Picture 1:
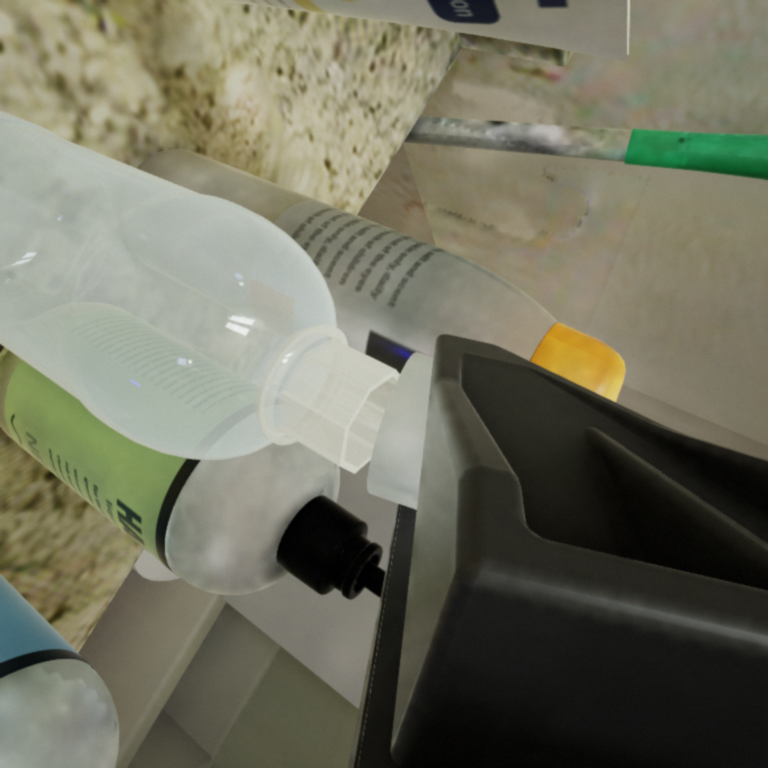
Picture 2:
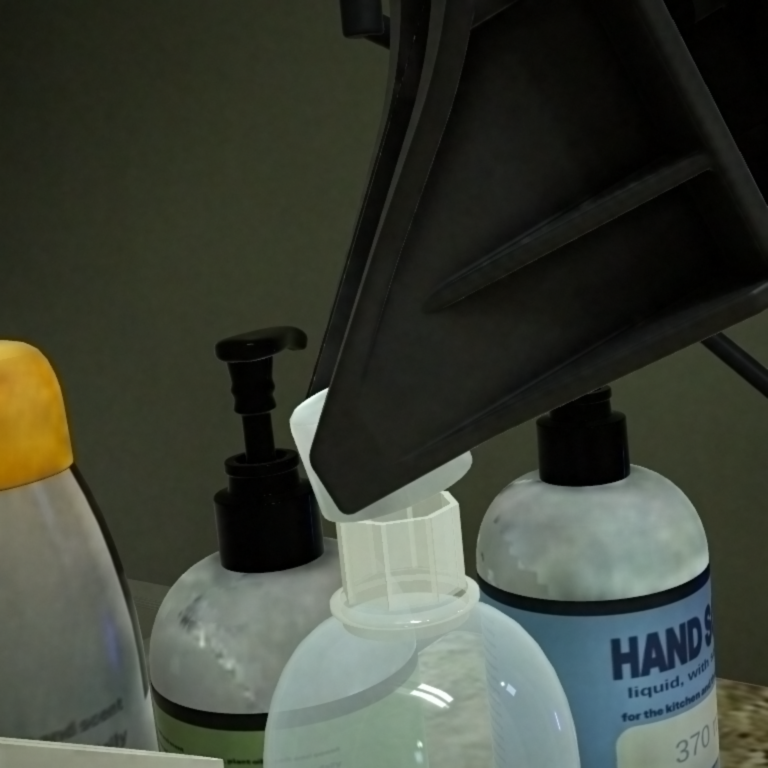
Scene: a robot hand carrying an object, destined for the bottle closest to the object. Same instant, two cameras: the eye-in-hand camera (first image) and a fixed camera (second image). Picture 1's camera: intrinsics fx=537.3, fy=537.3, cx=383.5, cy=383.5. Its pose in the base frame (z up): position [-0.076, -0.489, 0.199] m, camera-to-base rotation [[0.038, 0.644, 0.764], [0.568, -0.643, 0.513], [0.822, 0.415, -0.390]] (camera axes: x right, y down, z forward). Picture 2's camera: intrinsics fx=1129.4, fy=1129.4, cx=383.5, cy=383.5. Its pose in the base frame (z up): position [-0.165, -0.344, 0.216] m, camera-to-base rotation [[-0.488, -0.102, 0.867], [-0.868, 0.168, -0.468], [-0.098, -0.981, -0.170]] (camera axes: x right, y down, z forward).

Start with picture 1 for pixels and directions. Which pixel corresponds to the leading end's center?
(393, 422)
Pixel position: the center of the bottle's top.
(374, 422)
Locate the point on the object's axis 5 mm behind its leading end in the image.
(417, 430)
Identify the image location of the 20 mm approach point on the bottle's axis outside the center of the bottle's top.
(461, 469)
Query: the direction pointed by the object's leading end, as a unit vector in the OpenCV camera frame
[-0.93, -0.30, 0.19]
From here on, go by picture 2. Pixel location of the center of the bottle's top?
(395, 505)
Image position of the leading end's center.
(397, 486)
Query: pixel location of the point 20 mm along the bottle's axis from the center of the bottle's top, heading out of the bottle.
(384, 399)
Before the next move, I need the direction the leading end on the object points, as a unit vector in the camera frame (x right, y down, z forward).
[0.35, 0.92, 0.20]
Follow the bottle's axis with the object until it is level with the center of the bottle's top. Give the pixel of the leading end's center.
(399, 508)
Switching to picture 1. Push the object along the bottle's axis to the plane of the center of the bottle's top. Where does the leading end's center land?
(375, 412)
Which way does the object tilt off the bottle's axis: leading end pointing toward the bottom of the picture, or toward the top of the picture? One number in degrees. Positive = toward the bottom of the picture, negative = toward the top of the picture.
9
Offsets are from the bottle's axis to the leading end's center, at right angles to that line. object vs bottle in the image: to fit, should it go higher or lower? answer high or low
low
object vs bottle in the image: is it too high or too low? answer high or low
high
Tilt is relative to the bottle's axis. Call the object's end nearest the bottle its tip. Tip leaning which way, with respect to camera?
Toward the camera.
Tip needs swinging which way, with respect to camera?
Away from the camera.
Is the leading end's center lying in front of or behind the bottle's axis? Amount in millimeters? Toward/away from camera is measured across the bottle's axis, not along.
2.0 mm in front
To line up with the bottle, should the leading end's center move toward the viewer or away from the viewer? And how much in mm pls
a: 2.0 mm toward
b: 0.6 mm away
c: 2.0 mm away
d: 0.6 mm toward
c
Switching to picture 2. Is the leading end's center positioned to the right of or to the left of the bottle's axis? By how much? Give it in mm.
0.7 mm right
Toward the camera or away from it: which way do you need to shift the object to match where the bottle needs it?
Away
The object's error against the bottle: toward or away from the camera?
Toward
